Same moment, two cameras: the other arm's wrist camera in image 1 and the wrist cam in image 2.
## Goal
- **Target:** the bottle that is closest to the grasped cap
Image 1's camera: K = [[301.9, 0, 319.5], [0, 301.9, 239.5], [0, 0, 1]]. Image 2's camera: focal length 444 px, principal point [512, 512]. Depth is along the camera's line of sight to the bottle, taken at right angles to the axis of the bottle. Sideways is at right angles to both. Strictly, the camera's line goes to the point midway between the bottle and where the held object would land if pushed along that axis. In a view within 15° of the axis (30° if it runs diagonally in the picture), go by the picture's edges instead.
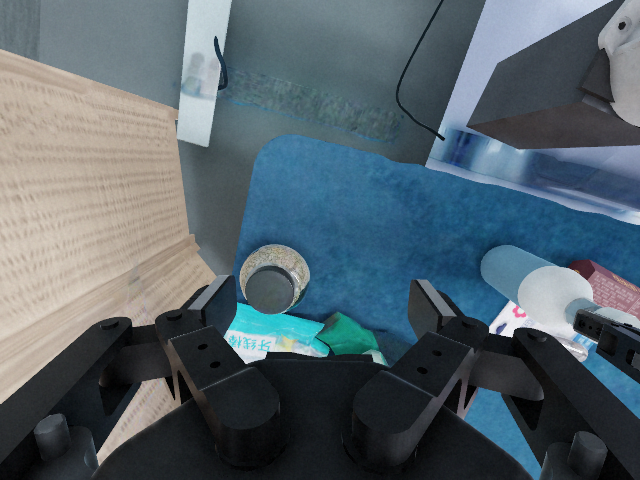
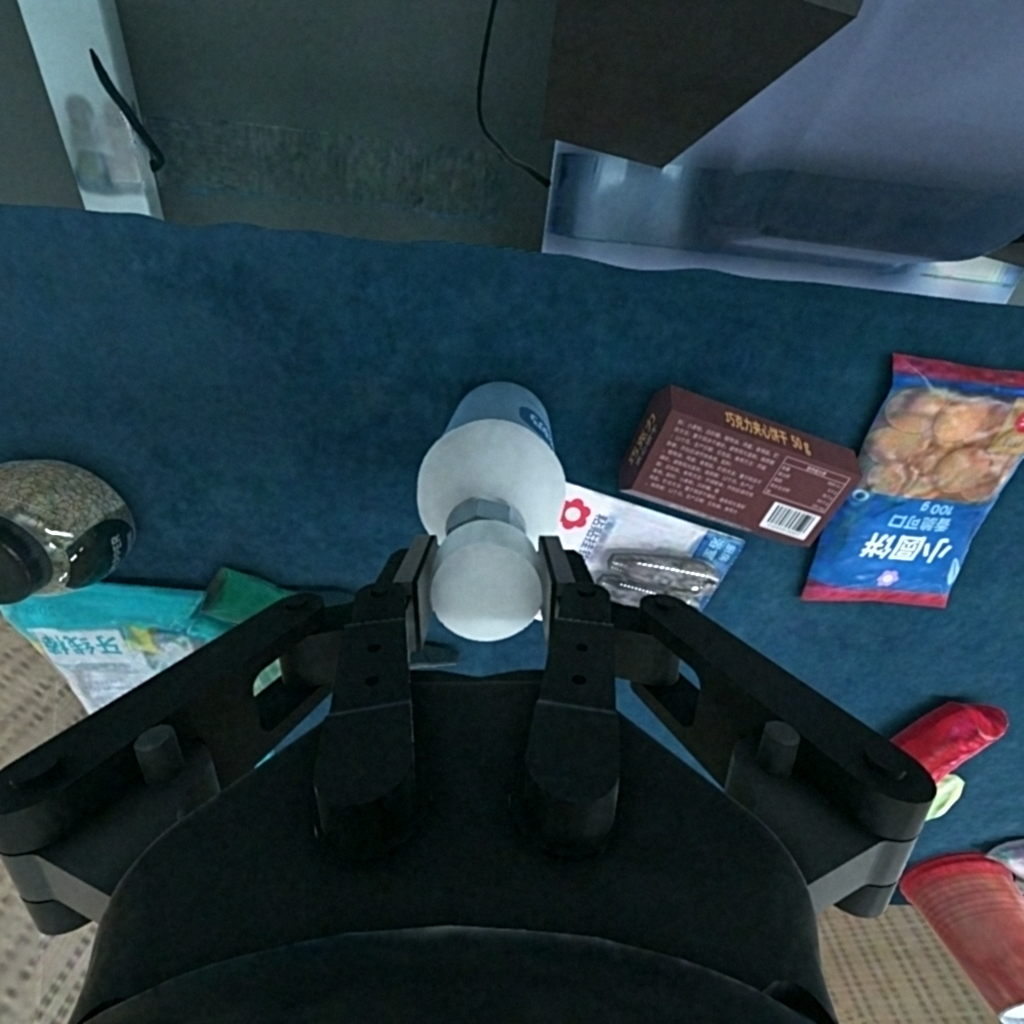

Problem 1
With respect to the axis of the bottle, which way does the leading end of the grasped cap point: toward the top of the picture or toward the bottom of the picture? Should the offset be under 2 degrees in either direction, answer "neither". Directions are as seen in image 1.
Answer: down
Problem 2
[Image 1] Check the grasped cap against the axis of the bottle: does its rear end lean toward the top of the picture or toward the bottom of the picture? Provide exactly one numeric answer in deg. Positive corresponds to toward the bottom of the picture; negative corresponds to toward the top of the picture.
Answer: -7.7
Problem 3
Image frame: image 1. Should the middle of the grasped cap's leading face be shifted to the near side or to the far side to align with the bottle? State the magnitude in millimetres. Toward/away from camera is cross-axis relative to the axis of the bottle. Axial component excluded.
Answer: near side, 2 mm
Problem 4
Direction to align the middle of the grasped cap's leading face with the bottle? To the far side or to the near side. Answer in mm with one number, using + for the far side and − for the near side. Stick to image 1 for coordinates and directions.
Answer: -2
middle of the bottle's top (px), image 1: [591, 319]
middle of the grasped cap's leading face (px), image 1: [604, 325]
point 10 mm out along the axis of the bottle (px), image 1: [601, 325]
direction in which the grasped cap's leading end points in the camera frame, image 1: [-0.06, -0.16, 0.98]
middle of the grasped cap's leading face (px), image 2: [487, 568]
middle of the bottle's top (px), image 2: [482, 552]
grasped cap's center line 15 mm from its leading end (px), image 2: [486, 591]
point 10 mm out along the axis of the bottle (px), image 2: [480, 568]
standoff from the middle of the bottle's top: 10 mm
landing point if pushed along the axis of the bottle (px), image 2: [489, 551]
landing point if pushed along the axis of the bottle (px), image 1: [594, 319]
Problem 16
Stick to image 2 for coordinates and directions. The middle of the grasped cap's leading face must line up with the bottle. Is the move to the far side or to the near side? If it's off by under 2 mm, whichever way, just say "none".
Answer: none
